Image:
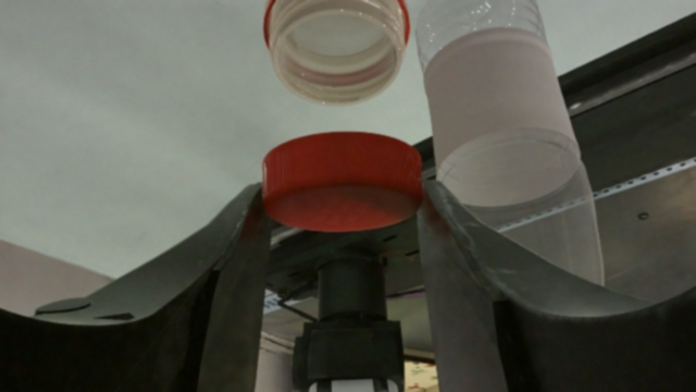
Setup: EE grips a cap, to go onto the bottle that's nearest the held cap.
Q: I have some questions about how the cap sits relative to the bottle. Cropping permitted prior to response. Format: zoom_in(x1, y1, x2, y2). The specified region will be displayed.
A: zoom_in(180, 0, 490, 310)
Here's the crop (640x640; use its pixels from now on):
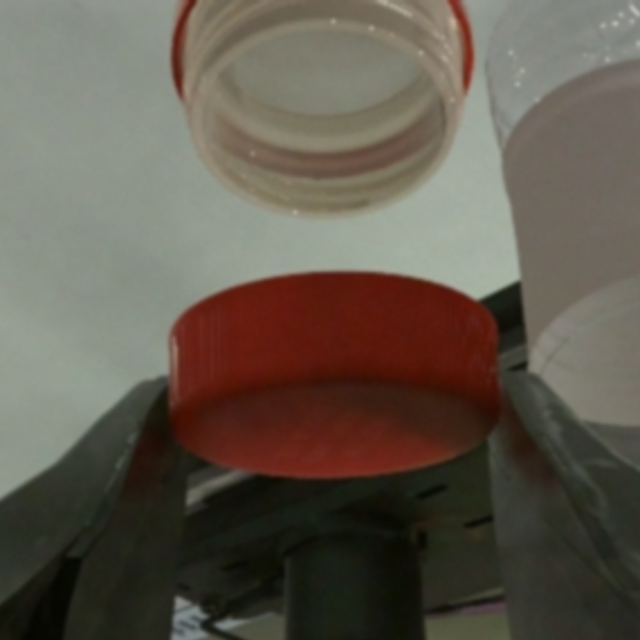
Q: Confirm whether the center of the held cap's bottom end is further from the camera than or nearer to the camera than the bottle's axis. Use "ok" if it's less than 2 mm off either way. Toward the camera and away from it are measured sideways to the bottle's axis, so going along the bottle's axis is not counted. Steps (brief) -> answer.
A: Leading end at (333, 342), bottle at (323, 129)
Gap along the axis ≈ 26.4 mm
Pushed straight on, it lands at (330, 185)
Its miss has a component of 55.6 px further from the camera
Scale that way ≈ 5.51 px/mm
Offset = 55.6 / 5.51 = 10.1 mm
So: further
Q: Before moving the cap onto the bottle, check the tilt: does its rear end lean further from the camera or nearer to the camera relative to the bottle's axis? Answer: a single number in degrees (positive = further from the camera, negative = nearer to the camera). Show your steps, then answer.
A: If it were straight, the cap would be seen about 54° from end-on
It's seen about 67° from end-on
Its rear end leans 67 - 54 = 13° further from the camera, so its leading end points nearer to the camera
So: 13
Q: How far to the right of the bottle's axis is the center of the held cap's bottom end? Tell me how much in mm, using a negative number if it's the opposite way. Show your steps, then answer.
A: Leading end at (333, 342), bottle at (323, 129)
Gap along the axis ≈ 26.4 mm
Pushed straight on, it lands at (330, 185)
Its miss has a component of 5.4 px to the right
Scale that way ≈ 7.58 px/mm
Offset = 5.4 / 7.58 = 0.7 mm
So: 0.7
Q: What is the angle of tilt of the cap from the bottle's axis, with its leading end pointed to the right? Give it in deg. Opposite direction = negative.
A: -1
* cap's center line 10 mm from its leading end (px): (335, 419)
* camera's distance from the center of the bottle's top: 15.0 cm
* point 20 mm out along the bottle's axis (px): (325, 249)
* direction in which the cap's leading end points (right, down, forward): [-0.03, -0.94, 0.34]
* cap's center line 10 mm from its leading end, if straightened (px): (334, 411)
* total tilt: 13°
